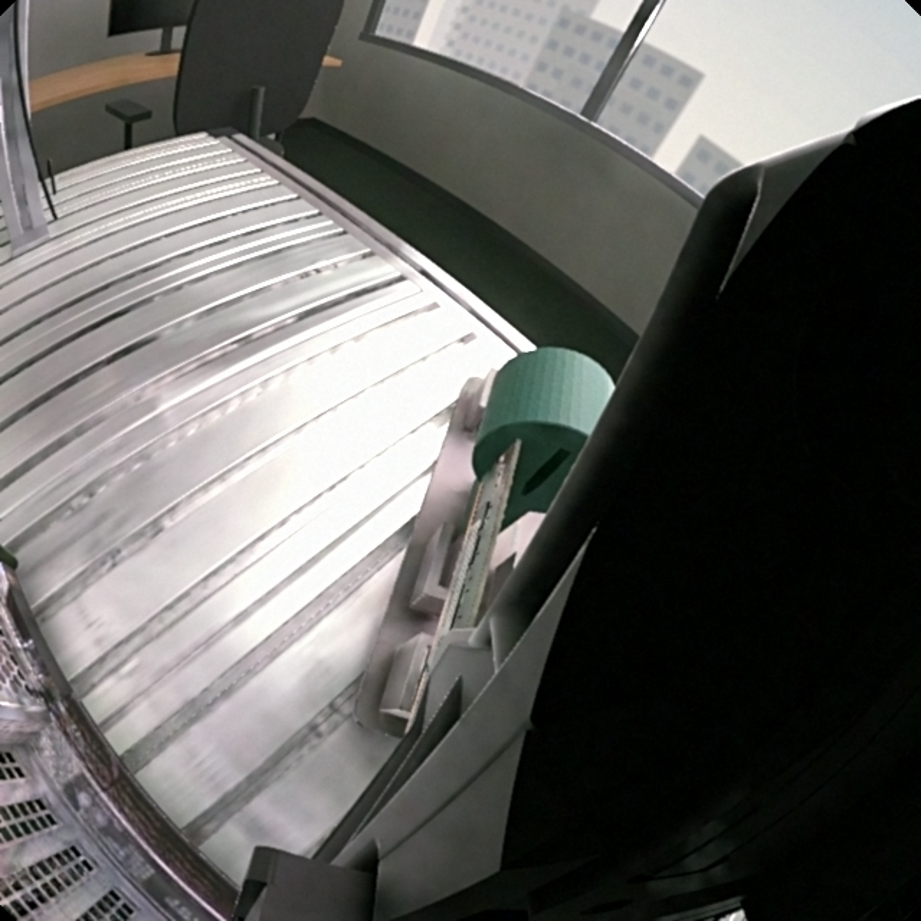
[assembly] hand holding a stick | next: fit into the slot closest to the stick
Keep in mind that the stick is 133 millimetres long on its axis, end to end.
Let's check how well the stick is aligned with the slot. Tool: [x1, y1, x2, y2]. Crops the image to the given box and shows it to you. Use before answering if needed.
[330, 350, 650, 670]
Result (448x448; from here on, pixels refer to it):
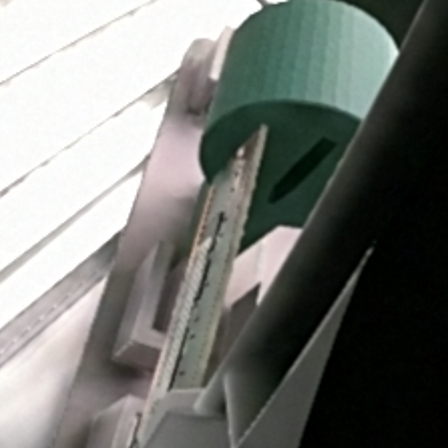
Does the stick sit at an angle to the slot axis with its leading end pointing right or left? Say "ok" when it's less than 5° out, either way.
ok
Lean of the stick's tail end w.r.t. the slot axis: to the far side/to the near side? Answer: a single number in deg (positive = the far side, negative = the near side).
5.6
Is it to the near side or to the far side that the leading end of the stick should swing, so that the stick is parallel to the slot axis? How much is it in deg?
Far side, 5.6°
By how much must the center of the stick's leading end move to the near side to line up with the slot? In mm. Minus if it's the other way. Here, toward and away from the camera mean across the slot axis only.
-6
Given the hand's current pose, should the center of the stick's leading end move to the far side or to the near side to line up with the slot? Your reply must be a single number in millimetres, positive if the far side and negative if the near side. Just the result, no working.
6
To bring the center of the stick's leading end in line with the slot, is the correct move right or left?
Right
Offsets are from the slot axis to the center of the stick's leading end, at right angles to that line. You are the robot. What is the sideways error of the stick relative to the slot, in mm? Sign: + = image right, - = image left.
-16 mm
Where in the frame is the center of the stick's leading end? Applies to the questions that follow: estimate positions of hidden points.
(238, 154)
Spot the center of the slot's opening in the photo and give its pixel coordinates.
(297, 174)
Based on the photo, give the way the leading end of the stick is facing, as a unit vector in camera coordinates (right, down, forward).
[0.27, -0.81, 0.52]
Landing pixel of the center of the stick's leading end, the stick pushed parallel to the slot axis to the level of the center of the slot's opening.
(239, 147)
